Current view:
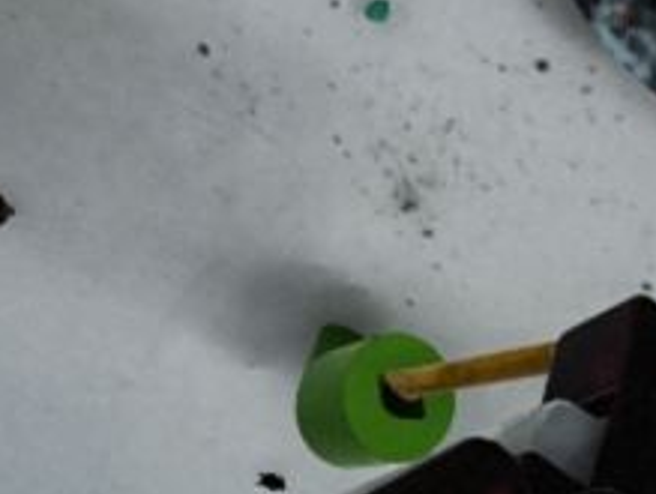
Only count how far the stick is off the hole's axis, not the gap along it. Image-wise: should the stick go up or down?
Down
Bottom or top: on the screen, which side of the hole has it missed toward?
top
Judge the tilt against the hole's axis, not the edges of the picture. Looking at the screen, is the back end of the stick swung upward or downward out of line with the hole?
downward
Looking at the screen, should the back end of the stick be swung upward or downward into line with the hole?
upward
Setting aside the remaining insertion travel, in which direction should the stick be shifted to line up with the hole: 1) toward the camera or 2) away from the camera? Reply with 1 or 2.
2
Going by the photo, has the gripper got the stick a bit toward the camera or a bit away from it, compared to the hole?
A bit toward the camera, 8.4 mm.
